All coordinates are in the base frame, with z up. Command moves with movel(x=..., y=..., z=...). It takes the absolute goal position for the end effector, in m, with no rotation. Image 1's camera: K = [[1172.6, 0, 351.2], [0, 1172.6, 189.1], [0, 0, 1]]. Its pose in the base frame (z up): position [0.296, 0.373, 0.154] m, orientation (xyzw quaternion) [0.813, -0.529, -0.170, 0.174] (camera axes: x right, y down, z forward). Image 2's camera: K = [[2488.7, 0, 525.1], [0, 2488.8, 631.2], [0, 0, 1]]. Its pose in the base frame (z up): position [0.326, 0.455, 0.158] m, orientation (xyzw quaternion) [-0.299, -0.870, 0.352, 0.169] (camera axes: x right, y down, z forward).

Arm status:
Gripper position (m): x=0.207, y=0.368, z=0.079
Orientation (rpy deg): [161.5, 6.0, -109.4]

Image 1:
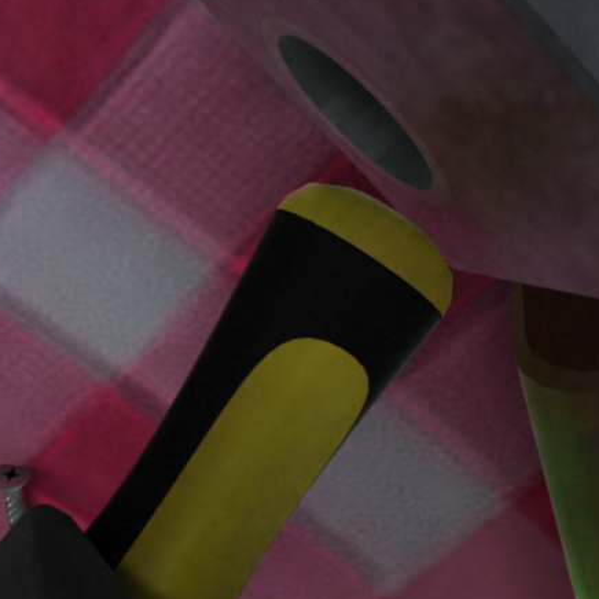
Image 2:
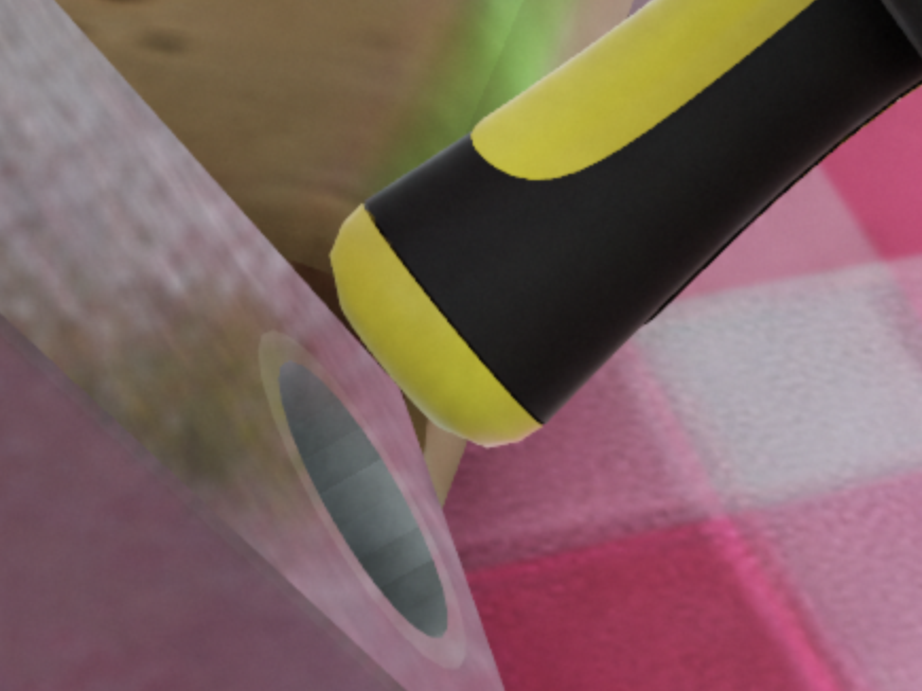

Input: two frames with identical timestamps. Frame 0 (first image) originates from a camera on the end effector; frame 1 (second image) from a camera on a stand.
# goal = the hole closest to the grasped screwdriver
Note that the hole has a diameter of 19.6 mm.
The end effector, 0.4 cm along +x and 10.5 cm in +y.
movel(x=0.211, y=0.473, z=0.079)

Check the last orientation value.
[161.5, 6.0, -109.4]

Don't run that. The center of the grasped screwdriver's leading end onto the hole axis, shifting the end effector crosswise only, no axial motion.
movel(x=0.211, y=0.376, z=0.078)
